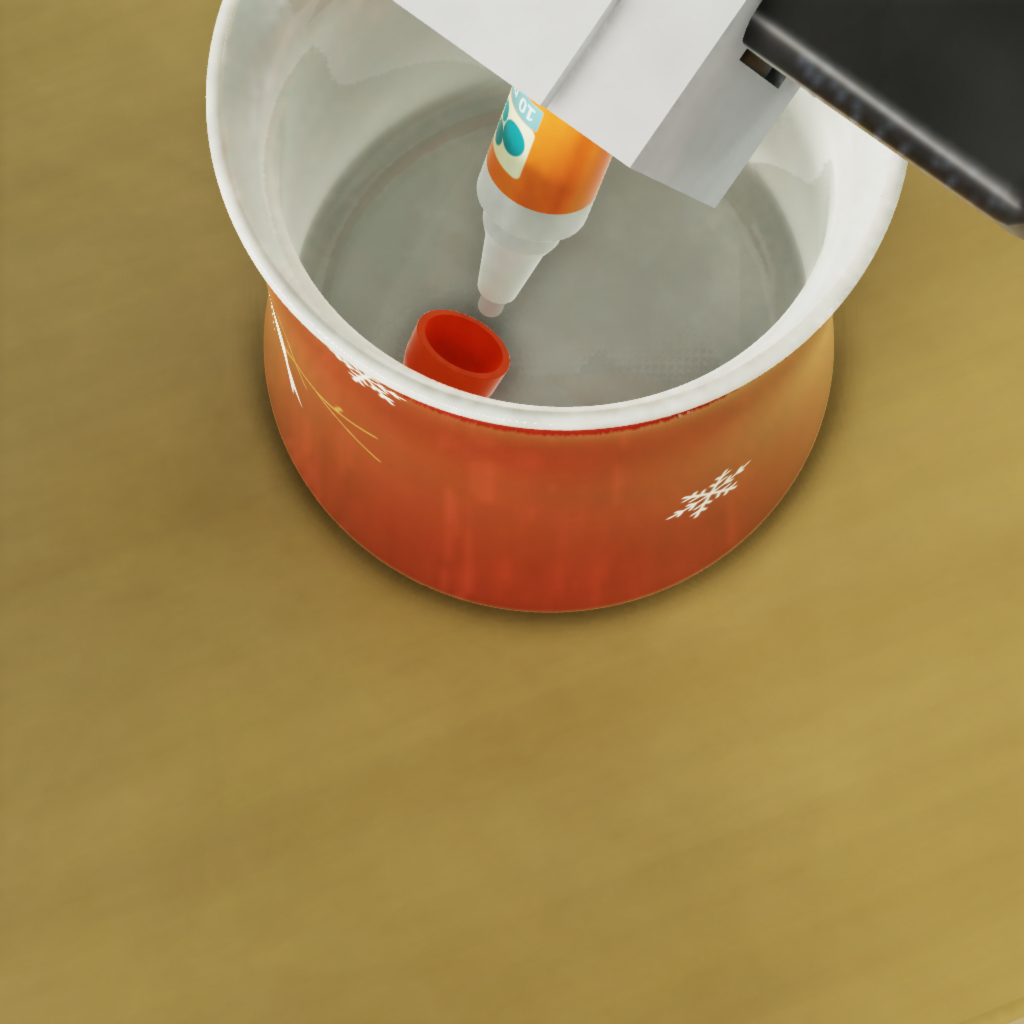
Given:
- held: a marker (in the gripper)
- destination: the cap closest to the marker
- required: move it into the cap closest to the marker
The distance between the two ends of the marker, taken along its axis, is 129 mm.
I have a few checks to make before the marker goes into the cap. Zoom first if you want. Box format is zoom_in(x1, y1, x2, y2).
zoom_in(350, 130, 600, 380)
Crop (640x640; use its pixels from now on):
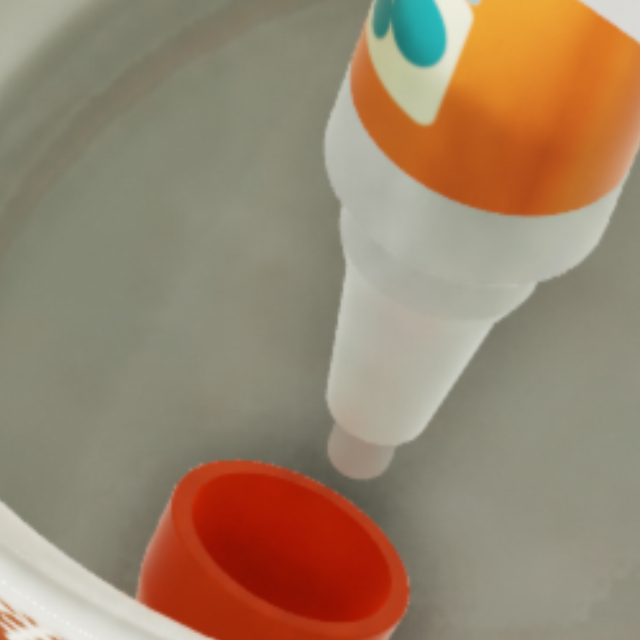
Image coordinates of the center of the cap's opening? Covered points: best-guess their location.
(291, 547)
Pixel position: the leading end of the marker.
(354, 463)
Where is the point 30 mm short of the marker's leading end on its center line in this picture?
(492, 110)
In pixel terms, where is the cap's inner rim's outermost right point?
(387, 601)
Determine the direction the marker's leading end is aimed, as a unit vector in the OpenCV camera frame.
[-0.26, 0.60, 0.76]
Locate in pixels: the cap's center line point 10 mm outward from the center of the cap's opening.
(363, 420)
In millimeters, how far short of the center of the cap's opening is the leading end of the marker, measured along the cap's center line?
5 mm
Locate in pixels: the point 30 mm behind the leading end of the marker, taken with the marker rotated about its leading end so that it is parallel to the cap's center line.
(577, 67)
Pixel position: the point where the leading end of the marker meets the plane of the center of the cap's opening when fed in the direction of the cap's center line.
(318, 526)
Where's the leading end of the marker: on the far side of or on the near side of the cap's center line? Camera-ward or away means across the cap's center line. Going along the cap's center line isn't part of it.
Far side
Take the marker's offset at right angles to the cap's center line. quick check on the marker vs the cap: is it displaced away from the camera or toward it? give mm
away from the camera, 3 mm
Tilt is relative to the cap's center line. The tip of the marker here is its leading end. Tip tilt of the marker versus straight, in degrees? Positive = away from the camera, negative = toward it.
+14°
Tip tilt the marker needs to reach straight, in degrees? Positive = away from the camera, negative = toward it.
-14°
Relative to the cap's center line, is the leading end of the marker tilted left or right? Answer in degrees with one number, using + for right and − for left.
6
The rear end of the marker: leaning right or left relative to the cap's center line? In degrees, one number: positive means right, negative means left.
-6
